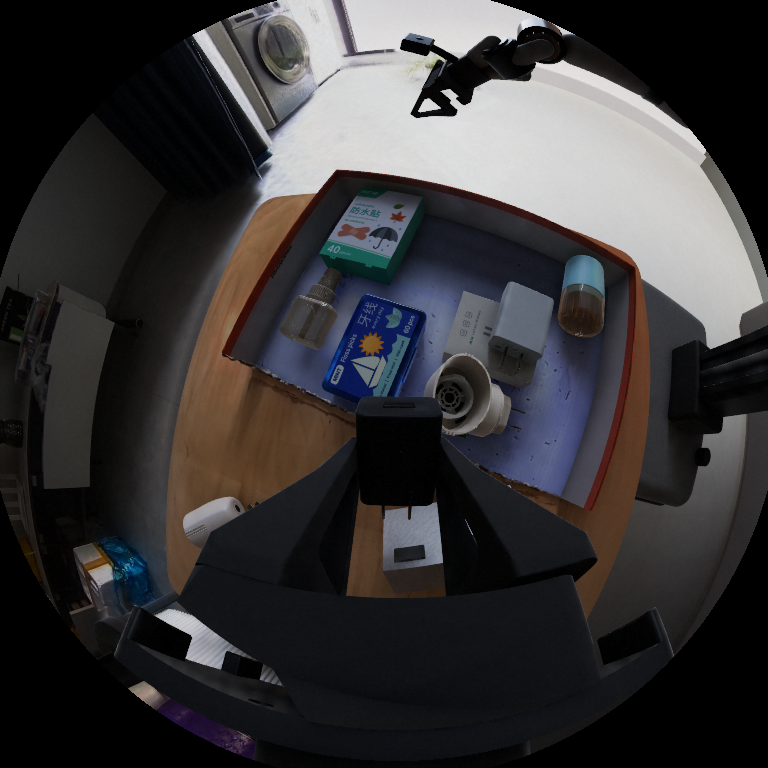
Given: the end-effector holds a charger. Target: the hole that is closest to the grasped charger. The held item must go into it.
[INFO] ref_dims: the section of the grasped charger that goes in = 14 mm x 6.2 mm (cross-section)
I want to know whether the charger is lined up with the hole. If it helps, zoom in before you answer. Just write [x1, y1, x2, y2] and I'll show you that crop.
[290, 410, 480, 600]
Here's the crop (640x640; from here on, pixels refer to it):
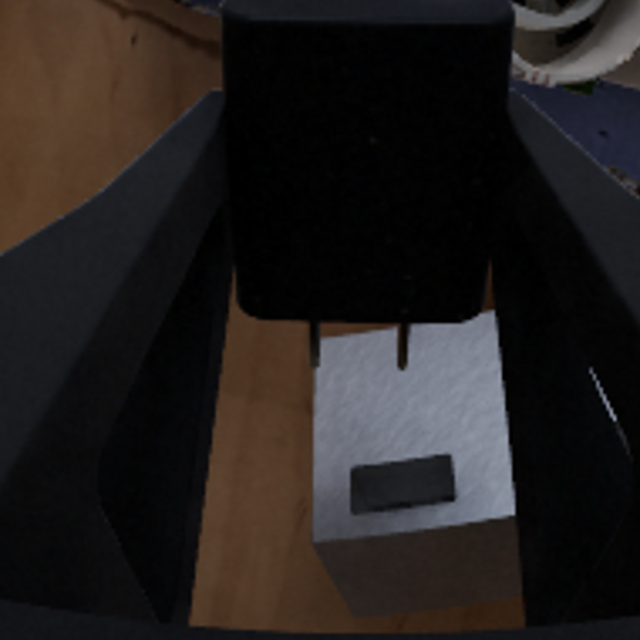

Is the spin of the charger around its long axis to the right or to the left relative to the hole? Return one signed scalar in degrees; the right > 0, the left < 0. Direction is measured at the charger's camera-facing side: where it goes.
-2

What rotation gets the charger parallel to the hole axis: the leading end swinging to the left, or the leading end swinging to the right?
Right

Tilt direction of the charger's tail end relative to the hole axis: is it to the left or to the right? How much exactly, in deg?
Right, 14 degrees

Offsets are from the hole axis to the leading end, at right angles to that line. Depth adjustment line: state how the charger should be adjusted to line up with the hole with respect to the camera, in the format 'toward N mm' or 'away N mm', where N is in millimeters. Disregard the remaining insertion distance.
toward 1.7 mm

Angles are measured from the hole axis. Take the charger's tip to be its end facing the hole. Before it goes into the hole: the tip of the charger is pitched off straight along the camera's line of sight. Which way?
Toward the lens

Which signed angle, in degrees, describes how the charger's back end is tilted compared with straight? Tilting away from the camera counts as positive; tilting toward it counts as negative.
+3°

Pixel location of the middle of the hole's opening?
[402, 484]

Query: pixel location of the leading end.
[358, 356]

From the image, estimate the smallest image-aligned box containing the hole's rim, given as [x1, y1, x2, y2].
[350, 452, 457, 515]

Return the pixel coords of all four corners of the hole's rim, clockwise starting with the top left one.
[350, 466], [451, 452], [457, 501], [350, 515]

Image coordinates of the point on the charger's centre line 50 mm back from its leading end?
[366, 57]

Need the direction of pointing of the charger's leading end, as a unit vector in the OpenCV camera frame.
[0.00, 0.95, 0.31]

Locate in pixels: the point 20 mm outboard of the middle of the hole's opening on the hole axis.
[381, 424]

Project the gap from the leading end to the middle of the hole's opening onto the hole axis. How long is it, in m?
0.0365 m

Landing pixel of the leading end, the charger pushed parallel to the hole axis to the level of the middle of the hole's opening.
[400, 476]
